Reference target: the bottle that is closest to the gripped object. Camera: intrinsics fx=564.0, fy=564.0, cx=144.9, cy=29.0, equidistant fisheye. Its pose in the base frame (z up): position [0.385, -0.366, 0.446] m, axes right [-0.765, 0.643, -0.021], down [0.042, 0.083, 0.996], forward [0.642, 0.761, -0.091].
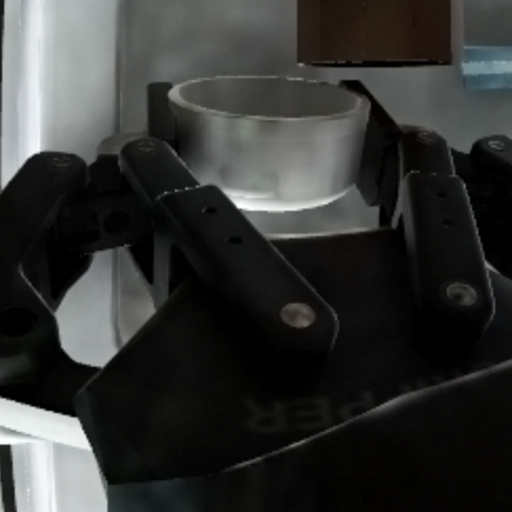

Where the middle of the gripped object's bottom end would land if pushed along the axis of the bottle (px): (270, 64)
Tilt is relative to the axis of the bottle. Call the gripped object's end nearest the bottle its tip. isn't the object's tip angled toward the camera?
yes
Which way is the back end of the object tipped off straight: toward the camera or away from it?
The back end is tipped away from the camera.
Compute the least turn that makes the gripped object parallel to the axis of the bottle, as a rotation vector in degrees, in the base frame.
[9, -7, 0]
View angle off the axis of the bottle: 88°
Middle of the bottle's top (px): (379, 65)
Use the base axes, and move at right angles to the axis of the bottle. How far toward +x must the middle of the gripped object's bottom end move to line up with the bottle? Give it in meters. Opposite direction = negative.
-0.025
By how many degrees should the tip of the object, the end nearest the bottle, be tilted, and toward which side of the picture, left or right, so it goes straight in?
3° to the left
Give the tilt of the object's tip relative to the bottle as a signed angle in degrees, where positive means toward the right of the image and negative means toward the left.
+3°
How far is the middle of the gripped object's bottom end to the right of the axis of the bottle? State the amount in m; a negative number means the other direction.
-0.030
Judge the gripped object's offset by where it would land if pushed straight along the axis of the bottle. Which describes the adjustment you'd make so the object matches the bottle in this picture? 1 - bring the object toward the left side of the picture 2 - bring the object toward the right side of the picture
2
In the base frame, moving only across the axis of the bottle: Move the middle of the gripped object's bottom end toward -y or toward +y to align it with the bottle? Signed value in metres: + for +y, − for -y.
0.019
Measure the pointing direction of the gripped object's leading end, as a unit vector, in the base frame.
[-0.12, -0.15, -0.98]
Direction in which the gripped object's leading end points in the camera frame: [0.02, -0.99, -0.10]
